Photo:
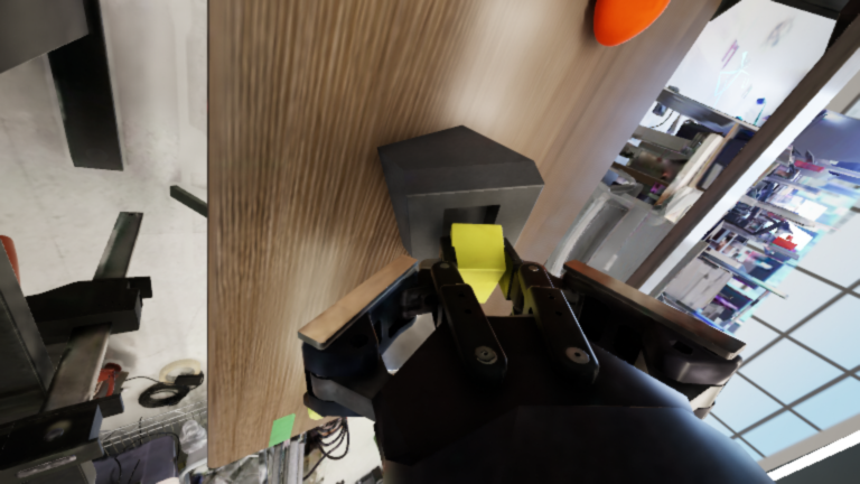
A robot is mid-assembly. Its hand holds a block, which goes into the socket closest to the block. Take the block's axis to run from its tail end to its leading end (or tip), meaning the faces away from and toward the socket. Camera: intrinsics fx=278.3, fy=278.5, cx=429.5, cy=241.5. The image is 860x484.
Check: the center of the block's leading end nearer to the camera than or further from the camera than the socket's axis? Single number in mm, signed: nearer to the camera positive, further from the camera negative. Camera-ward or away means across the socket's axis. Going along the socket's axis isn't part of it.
1.9
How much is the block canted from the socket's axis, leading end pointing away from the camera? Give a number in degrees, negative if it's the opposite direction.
-2
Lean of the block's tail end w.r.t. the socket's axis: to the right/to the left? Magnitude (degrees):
8° left
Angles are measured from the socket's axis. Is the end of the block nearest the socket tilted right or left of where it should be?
right
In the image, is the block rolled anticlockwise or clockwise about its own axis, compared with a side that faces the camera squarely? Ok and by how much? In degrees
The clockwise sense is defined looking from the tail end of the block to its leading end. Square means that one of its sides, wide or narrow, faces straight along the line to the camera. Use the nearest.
10° clockwise
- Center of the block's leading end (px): [469, 247]
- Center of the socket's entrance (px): [466, 237]
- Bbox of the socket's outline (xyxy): [439, 204, 500, 261]
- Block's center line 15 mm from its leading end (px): [470, 267]
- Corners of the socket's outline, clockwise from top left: [444, 208], [500, 204], [482, 257], [439, 261]
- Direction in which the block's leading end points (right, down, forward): [0.02, -0.87, 0.49]
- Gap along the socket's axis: 10.1 mm
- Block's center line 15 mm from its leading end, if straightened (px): [473, 267]
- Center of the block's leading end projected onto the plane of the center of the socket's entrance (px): [466, 235]
